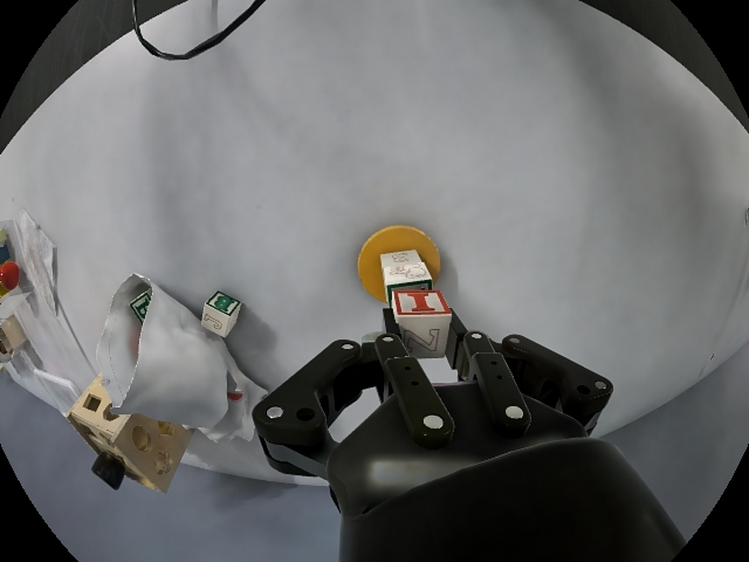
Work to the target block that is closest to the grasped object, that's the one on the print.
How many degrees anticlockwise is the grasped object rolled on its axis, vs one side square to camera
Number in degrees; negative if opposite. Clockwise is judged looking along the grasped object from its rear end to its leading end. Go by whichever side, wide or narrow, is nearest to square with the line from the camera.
-18
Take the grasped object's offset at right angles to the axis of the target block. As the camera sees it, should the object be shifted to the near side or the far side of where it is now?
the near side
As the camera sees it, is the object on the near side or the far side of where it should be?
the far side
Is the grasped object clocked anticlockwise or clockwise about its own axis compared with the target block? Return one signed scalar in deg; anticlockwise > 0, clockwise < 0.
-8
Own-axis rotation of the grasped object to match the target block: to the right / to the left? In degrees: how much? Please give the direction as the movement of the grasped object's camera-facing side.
8° left
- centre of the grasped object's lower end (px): (414, 310)
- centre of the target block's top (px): (411, 302)
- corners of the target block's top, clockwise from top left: (385, 284), (432, 278), (434, 318), (390, 324)
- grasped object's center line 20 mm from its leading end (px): (419, 328)
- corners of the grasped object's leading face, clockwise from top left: (392, 289), (440, 289), (435, 329), (390, 330)
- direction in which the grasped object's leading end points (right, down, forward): [-0.02, -0.41, 0.91]
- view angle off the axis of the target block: 30°
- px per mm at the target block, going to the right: 1.5
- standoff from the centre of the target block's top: 0.79 cm
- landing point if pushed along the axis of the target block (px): (413, 304)
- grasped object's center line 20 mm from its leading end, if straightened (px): (419, 328)
